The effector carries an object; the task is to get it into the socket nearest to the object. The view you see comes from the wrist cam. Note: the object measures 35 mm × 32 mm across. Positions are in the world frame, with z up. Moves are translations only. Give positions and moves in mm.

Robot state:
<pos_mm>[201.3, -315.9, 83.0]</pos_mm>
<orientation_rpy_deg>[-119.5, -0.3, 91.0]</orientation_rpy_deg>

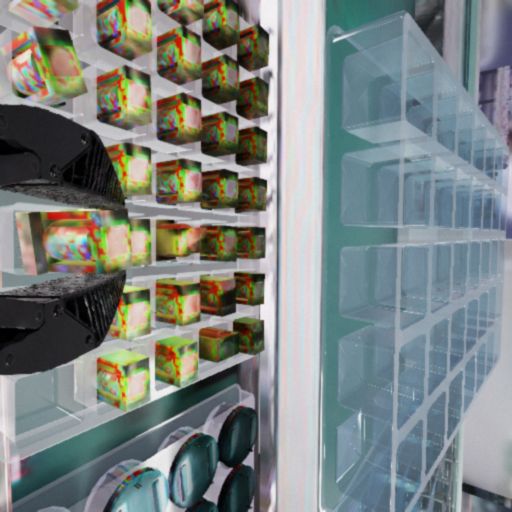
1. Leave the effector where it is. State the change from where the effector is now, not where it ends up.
[0.0, 0.0, 0.0]
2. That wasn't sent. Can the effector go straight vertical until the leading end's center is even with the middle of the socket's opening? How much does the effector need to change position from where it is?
[0.0, 0.0, -5.6]
